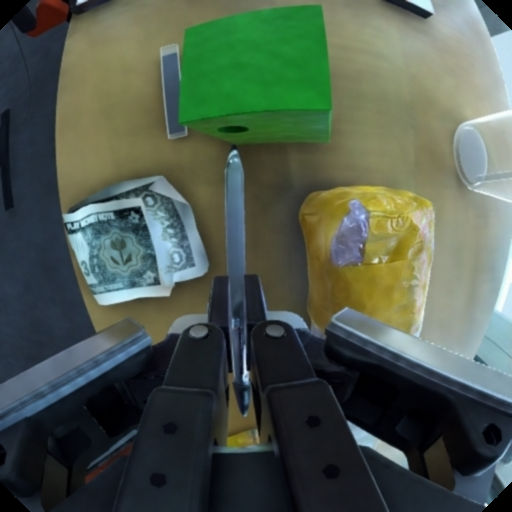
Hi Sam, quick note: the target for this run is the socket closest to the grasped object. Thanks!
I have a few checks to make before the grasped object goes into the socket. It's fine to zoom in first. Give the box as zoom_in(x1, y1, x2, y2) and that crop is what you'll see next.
zoom_in(180, 110, 310, 240)
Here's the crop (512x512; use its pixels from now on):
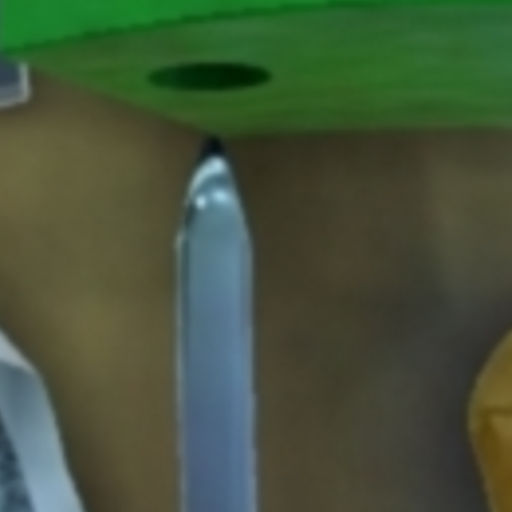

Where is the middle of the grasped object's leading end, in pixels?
[212, 138]

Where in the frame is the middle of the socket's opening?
[209, 77]

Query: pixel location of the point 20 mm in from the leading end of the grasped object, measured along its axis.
[215, 318]

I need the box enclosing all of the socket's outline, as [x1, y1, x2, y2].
[146, 62, 272, 90]

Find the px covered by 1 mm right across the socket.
9.2

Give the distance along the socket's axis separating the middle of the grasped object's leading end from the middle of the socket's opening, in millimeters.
7.3

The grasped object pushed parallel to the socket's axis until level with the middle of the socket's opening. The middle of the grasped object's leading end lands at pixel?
[212, 74]

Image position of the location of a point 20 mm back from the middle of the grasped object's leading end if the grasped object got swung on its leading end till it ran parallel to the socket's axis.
[214, 319]

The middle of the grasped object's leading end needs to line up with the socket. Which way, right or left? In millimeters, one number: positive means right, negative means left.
-0.3

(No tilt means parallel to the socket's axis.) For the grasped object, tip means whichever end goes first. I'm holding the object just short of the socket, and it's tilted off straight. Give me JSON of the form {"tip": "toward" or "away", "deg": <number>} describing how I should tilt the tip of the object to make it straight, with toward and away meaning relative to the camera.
{"tip": "toward", "deg": 6}

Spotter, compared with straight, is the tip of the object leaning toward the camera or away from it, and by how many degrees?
Away from the camera, 6°

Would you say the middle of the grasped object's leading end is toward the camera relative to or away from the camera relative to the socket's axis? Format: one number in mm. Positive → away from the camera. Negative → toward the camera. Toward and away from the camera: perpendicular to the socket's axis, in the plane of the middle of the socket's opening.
-1.6
